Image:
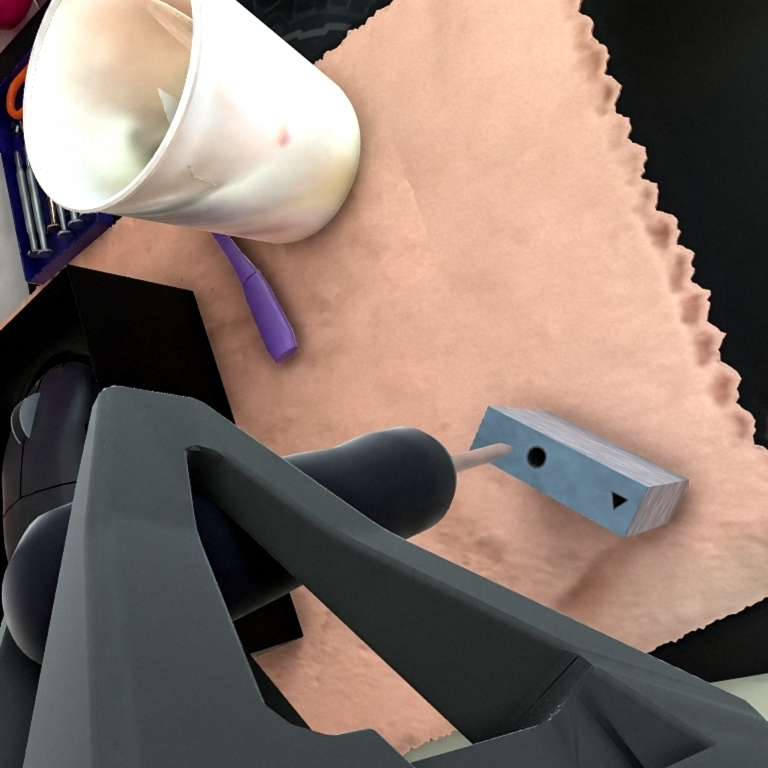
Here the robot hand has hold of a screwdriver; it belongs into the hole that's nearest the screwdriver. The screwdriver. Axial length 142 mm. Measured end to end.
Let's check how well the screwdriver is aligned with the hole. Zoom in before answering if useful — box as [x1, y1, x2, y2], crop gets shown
[430, 380, 580, 530]
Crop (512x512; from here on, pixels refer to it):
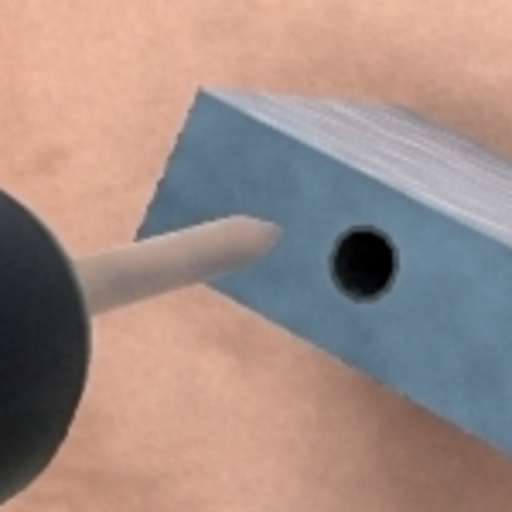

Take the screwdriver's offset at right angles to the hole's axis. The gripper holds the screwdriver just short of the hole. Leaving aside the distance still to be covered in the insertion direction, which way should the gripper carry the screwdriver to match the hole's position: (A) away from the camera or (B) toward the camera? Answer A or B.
B

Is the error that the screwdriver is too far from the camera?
Yes

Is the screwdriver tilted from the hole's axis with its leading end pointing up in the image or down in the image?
Up

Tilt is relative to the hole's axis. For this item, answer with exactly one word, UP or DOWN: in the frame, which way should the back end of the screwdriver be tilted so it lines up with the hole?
UP

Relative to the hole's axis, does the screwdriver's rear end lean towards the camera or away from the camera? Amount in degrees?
Towards, 5°

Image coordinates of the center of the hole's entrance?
(363, 263)

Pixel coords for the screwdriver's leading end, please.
(275, 231)

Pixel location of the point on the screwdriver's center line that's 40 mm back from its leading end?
(61, 302)

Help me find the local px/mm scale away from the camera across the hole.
11.5

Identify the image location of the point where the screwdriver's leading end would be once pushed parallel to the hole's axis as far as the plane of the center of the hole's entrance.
(345, 230)

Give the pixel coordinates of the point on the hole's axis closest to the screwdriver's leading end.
(294, 266)
